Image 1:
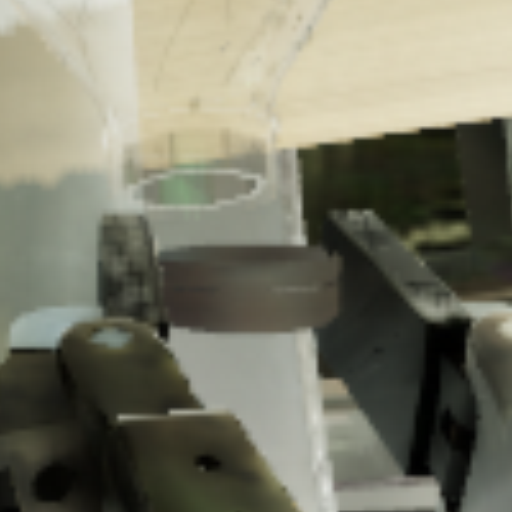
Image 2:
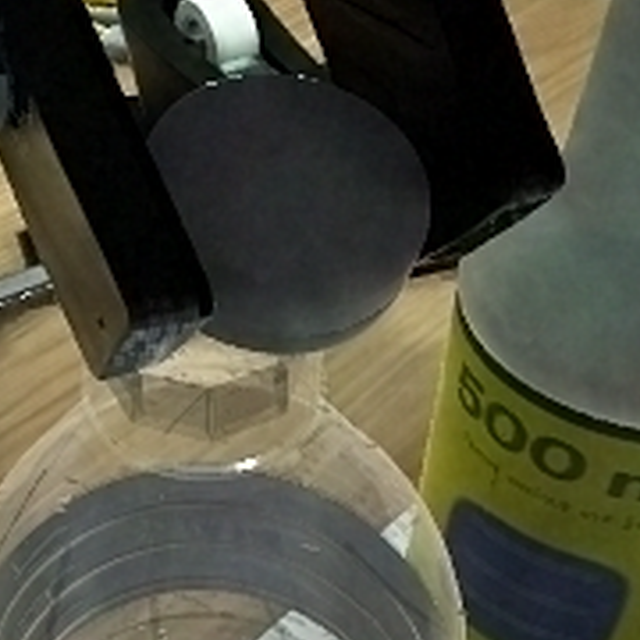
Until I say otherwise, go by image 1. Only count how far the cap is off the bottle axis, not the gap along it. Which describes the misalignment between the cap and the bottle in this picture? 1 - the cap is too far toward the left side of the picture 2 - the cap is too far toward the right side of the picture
2
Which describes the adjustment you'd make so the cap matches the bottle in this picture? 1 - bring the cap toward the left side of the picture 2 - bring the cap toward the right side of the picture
1
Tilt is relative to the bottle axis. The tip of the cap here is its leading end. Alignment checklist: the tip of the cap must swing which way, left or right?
left
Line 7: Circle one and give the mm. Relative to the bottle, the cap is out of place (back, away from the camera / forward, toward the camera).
Back, away from the camera, 2.1 mm
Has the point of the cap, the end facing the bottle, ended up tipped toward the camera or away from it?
Toward the camera
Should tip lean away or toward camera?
away
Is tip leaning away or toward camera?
toward
